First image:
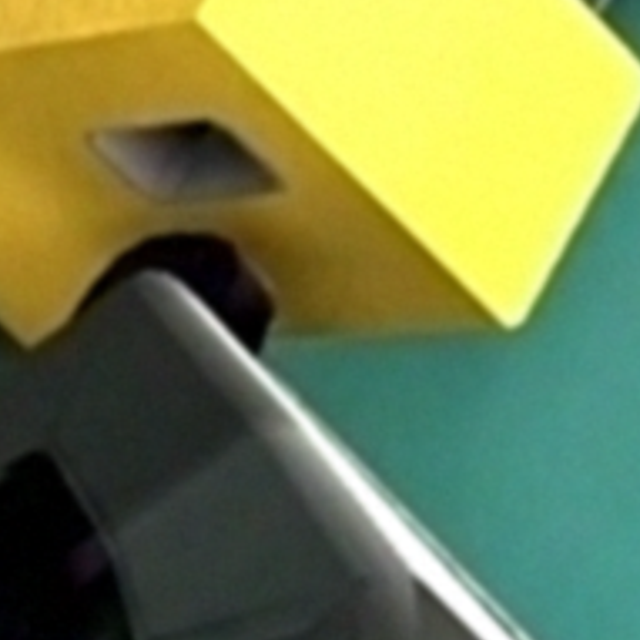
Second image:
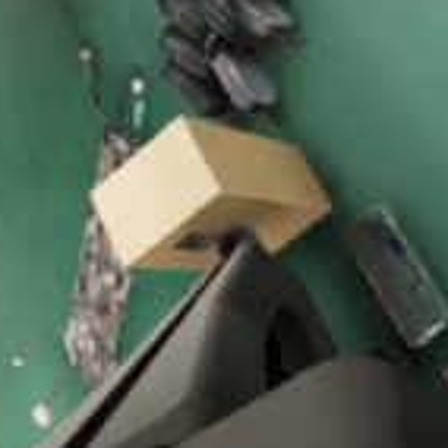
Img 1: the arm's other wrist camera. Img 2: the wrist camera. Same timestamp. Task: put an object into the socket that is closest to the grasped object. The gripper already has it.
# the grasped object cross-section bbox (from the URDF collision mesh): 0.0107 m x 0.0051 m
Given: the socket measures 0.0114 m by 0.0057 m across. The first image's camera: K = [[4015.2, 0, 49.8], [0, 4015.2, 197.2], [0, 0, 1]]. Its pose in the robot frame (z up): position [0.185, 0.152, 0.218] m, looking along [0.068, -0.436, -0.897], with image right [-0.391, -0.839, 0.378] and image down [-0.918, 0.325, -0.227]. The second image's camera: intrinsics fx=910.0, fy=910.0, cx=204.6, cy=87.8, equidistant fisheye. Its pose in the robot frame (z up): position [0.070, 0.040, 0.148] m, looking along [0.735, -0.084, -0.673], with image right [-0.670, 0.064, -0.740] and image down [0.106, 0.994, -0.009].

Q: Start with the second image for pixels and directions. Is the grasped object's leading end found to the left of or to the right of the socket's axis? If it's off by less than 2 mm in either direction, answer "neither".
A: right

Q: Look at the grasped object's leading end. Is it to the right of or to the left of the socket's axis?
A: right

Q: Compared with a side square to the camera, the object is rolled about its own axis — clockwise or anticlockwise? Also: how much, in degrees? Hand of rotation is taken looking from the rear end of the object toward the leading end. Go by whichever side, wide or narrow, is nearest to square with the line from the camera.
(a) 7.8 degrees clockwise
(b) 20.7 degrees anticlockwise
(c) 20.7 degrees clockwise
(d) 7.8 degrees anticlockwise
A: b

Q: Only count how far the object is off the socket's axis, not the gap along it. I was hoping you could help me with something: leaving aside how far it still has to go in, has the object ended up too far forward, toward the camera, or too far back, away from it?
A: forward

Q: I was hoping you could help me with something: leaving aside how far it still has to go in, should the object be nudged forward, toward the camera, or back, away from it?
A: back

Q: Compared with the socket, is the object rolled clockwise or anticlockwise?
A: clockwise

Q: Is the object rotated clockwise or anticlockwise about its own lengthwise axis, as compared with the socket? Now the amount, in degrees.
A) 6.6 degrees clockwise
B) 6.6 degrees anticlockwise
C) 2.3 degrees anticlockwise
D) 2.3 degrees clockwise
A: A

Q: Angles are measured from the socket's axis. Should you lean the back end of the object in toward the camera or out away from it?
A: toward

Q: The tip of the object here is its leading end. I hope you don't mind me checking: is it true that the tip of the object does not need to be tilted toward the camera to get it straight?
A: Yes
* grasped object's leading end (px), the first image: (220, 251)
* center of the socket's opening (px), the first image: (184, 162)
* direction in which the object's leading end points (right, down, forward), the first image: [0.53, -0.77, 0.37]
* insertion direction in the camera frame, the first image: [0.48, -0.78, 0.40]
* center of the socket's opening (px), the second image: (199, 241)
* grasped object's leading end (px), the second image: (230, 230)
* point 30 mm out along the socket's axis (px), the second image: (270, 381)
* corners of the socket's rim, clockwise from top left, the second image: (170, 248), (192, 231), (226, 235), (205, 251)
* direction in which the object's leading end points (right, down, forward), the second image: [-0.44, -0.79, 0.43]
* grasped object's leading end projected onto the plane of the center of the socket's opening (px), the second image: (228, 225)
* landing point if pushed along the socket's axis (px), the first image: (230, 235)

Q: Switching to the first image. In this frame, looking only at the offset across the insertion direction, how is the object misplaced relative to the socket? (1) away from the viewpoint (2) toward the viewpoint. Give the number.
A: 1

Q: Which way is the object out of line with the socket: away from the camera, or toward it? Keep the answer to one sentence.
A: It is out of line away from the camera.

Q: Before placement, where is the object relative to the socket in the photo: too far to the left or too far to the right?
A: It's too far to the right.
